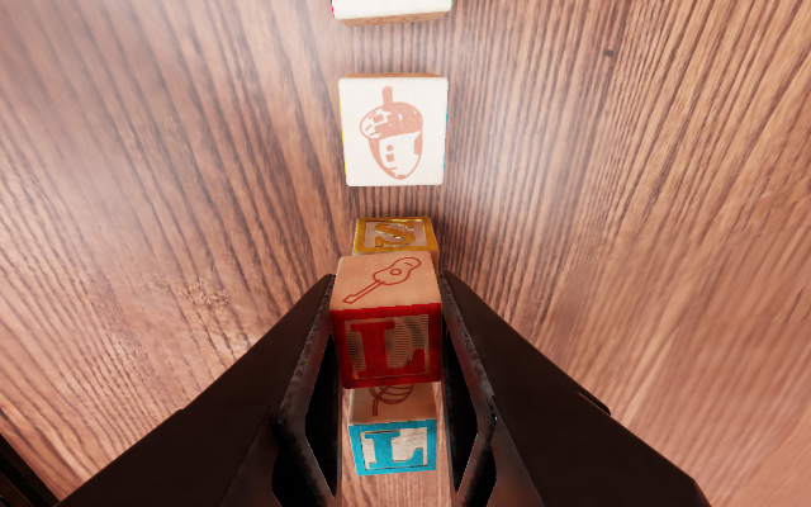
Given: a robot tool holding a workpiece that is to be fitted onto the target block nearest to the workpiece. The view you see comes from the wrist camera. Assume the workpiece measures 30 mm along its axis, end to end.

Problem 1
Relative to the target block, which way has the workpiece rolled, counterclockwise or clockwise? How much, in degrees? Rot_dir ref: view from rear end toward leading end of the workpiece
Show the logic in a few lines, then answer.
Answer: Across its leading end, its midline runs from (345,292) to (430,286)
Matched to the target block, that would run from (344,290) to (430,287)
So it's rolled about 3° counterclockwise
Answer: counterclockwise, 3°
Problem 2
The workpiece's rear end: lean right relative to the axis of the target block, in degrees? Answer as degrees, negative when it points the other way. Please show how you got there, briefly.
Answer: Leading end at (387,289)
20 mm back along its center line: (388,326)
If it were straight, that would be at (388,327)
The difference has a component of 0.1 px right
At about 3.33 px/mm, that's 0.1 / 3.33 = 0.0 mm
Its rear end leans asin(0.0 / 20) = 0° that way
Answer: 0
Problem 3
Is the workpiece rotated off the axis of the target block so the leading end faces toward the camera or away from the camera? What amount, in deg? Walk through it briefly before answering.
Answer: Leading end at (387,289)
20 mm back along its center line: (388,326)
If it were straight, that would be at (388,327)
The difference has a component of 0.9 px toward the camera
At about 2.56 px/mm, that's 0.9 / 2.56 = 0.4 mm
Its rear end leans asin(0.4 / 20) = 1° that way, so its leading end points away from the camera
Answer: away, 1°
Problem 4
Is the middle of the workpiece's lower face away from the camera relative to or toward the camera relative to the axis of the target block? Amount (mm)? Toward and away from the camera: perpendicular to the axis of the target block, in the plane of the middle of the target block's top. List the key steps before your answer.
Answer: Leading end at (387,289), target block at (396,287)
Gap along the axis ≈ 1.9 mm
Pushed straight on, it lands at (387,286)
Its miss has a component of 2.0 px toward the camera
Scale that way ≈ 2.32 px/mm
Offset = 2.0 / 2.32 = 0.9 mm
Answer: toward, 0.9 mm
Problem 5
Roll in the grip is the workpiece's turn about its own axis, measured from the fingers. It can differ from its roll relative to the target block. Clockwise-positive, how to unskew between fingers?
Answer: +2°
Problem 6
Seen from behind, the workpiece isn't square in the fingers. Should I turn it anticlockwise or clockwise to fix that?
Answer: clockwise
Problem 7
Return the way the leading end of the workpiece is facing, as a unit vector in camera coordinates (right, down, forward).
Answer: [-0.06, -0.47, 0.88]
